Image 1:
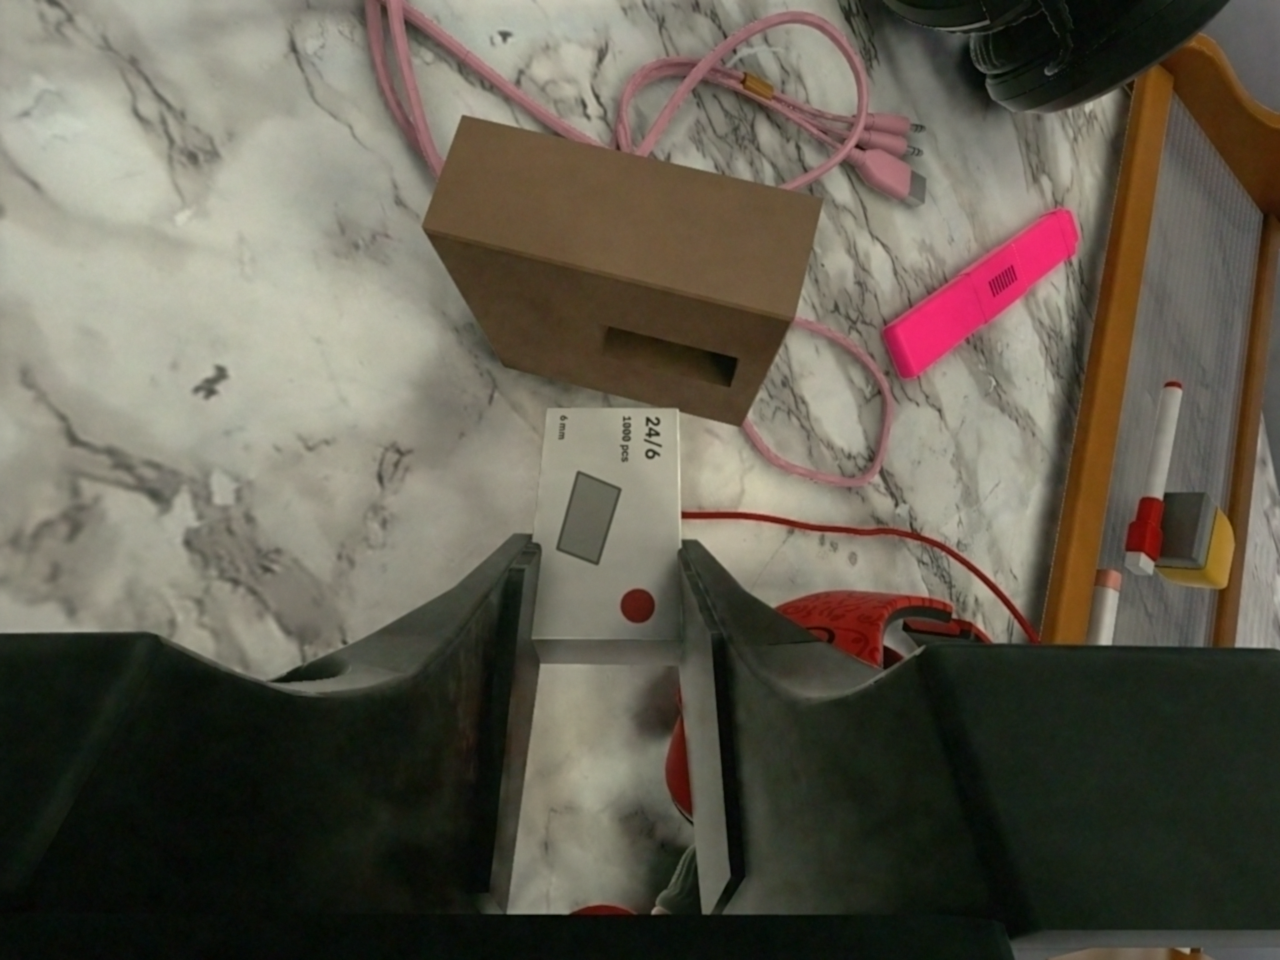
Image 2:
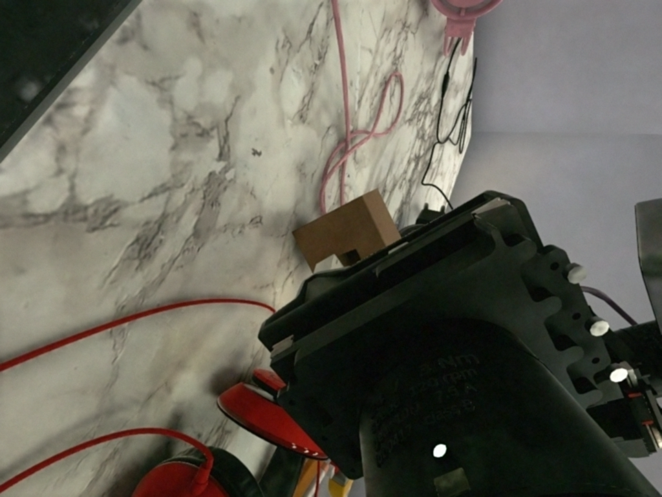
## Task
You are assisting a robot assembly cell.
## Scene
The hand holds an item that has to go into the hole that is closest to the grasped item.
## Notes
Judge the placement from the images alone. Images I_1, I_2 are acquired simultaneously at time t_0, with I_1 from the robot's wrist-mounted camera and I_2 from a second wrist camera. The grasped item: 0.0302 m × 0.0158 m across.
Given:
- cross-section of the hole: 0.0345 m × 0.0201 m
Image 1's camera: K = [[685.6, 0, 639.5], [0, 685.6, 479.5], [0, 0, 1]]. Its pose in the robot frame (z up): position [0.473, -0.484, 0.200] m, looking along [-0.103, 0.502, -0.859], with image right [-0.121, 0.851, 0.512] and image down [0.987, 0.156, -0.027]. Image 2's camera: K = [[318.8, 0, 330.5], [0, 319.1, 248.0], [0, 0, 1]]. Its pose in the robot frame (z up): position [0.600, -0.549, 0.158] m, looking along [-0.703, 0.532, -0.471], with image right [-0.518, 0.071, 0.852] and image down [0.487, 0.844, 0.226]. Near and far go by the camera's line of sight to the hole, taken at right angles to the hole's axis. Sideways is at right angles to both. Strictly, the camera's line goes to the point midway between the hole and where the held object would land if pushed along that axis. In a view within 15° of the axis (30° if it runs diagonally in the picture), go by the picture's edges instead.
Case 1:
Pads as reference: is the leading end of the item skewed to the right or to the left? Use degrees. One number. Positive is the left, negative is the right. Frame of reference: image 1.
-1
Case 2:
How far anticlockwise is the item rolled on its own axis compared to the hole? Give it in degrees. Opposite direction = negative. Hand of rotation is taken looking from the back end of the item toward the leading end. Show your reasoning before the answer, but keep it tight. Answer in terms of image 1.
Across its leading end, its midline runs from (550, 427) to (677, 428)
Matched to the hole, that would run from (550, 425) to (677, 429)
So it's rolled about 2° anticlockwise
Answer: +2
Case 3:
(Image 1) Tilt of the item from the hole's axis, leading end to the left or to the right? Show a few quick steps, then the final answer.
Leading end at (613, 427)
50 mm back along its center line: (605, 630)
If it were straight, that would be at (554, 635)
The difference has a component of 46.6 px to the right
At about 4.72 px/mm, that's 46.6 / 4.72 = 9.9 mm
Its back end leans asin(9.9 / 50) = 11° that way, so its leading end points to the left
Answer: Left
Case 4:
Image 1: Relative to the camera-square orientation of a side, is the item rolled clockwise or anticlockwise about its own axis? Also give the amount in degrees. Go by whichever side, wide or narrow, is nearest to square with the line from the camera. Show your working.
Across its leading end, its midline runs from (550, 427) to (677, 428)
Square to the camera, that would run from (550, 424) to (677, 430)
So it's rolled about 4° anticlockwise
Answer: 4° anticlockwise
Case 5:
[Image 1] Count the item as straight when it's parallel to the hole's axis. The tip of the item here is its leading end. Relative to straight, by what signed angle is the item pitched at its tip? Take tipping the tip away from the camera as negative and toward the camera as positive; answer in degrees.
-23°
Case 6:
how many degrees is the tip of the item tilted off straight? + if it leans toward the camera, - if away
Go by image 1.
-23°
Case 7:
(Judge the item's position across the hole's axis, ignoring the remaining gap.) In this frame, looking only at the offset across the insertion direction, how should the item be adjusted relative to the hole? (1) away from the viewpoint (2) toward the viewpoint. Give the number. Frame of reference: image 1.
2
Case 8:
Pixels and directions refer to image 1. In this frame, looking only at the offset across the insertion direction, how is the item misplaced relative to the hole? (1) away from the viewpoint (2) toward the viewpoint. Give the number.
1
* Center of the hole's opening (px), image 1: (665, 356)
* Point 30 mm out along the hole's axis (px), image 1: (632, 474)
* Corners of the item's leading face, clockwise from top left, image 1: (546, 406), (678, 407), (676, 447), (554, 446)
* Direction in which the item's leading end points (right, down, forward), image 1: [0.01, -0.85, 0.53]
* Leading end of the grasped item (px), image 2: (337, 274)
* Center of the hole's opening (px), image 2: (355, 272)
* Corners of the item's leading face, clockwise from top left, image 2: (316, 264), (334, 253), (357, 285), (339, 294)
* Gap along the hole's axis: 19.9 mm
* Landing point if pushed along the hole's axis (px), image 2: (350, 264)
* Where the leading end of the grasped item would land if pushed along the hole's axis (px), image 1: (635, 351)
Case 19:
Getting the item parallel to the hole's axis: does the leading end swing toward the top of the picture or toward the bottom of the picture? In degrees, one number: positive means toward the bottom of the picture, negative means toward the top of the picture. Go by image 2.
+19
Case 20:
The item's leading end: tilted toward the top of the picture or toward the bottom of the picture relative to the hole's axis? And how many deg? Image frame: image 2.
19° up
